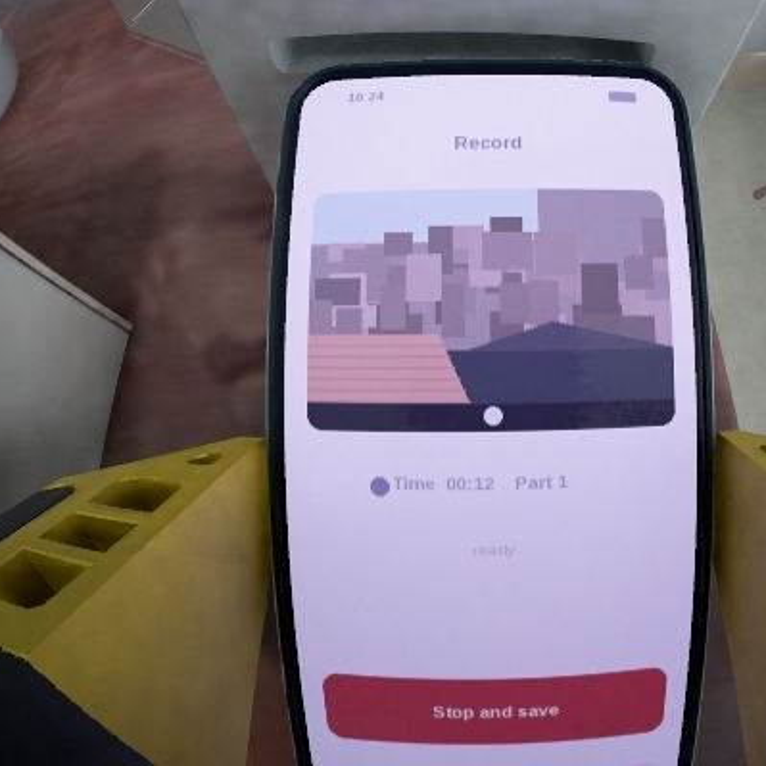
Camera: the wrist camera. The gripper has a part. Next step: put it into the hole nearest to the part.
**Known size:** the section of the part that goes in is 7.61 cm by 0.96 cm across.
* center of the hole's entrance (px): (460, 50)
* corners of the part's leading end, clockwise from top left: (316, 60), (658, 59), (646, 82), (327, 83)
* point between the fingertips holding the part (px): (491, 466)
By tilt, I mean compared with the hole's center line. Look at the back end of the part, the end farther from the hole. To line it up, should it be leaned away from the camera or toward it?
Toward it
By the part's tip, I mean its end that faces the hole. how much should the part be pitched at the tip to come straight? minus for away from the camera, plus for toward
-11.5°
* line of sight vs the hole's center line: 44.9°
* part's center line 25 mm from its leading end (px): (488, 186)
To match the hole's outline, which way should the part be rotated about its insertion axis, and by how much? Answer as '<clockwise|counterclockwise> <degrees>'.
clockwise 1.7
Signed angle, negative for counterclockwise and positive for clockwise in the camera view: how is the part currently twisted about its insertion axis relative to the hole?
-1.7°
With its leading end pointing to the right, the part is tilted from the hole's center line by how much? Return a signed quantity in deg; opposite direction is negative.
-0.8
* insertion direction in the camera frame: [0.00, -0.94, 0.34]
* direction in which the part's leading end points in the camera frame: [-0.01, -0.99, 0.15]
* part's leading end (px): (487, 65)
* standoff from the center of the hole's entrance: 4.4 mm
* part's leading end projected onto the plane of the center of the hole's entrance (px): (487, 49)
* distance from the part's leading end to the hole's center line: 5.3 mm
